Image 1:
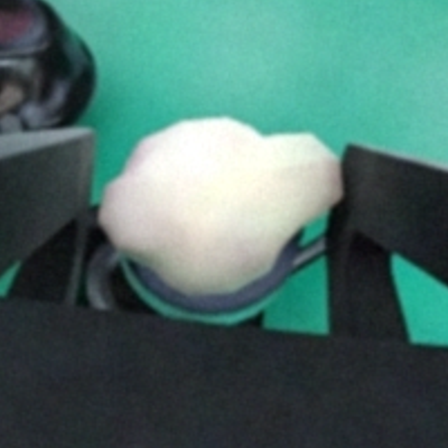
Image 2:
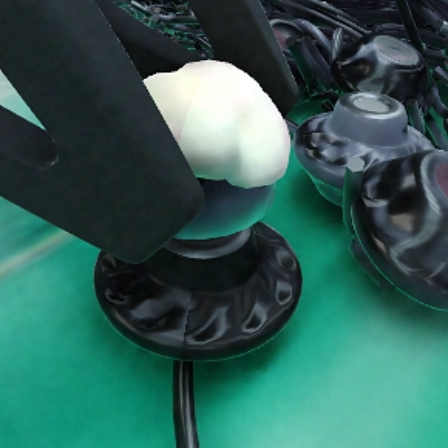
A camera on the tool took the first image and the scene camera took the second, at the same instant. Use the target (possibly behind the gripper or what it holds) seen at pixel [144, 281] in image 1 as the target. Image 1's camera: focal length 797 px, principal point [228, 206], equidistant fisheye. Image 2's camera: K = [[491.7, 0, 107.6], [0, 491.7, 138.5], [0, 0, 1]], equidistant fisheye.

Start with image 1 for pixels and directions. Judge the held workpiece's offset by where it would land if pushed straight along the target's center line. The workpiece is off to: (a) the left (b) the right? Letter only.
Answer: b
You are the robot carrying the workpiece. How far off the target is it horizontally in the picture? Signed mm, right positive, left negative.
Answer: +8 mm
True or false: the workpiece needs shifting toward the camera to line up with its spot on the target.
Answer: True
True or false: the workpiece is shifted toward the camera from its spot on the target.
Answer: False
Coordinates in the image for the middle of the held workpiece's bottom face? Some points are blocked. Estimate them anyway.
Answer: [207, 239]
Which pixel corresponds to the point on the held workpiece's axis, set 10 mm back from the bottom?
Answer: [214, 210]
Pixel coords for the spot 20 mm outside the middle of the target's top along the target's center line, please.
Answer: [147, 229]
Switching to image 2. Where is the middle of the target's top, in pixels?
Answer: [201, 222]
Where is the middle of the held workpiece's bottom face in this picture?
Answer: [192, 186]
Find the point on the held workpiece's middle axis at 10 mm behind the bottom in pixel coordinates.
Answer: [192, 126]
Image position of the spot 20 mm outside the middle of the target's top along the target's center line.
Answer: [205, 121]
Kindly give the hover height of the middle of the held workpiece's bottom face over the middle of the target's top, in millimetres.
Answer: 13
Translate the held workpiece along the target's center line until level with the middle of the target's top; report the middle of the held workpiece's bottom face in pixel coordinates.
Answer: [189, 252]
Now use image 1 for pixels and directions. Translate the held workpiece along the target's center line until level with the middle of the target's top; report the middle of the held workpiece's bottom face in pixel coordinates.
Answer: [199, 273]
